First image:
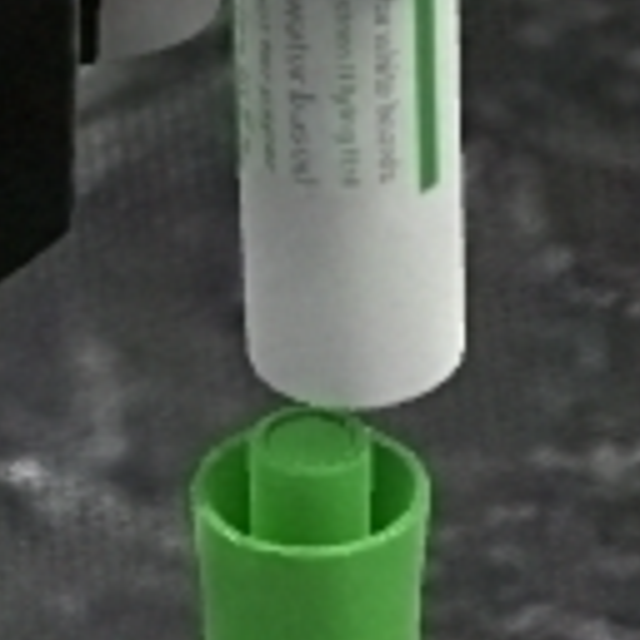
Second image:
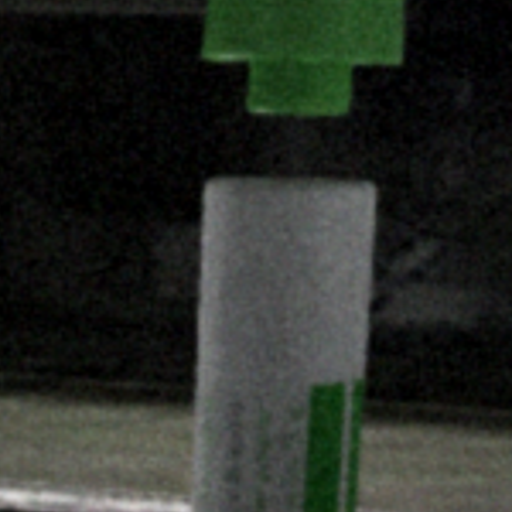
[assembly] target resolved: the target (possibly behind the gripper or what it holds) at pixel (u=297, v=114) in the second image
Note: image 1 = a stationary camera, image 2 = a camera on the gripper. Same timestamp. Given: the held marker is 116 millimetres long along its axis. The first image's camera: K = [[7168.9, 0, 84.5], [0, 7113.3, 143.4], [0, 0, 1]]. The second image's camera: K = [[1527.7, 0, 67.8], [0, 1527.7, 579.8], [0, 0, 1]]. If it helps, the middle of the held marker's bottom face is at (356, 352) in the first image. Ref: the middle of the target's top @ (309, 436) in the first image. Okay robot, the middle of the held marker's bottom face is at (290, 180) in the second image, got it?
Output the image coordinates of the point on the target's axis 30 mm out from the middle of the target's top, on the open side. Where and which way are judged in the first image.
(304, 117)
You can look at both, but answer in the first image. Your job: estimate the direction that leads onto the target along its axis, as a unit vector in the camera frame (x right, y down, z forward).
[0.03, 0.84, 0.54]
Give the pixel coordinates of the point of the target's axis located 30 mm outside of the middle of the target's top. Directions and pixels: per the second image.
(276, 424)
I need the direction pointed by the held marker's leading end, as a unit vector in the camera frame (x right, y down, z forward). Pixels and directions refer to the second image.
[0.01, -0.96, -0.29]
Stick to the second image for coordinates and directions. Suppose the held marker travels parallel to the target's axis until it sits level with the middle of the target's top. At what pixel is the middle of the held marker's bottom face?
(294, 113)
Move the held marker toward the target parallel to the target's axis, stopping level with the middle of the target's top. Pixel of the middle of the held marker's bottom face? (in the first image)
(357, 418)
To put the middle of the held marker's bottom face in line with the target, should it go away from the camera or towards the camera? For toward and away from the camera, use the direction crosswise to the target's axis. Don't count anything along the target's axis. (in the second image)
towards
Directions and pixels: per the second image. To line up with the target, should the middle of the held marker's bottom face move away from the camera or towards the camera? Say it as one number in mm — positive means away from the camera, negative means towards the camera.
-4.5
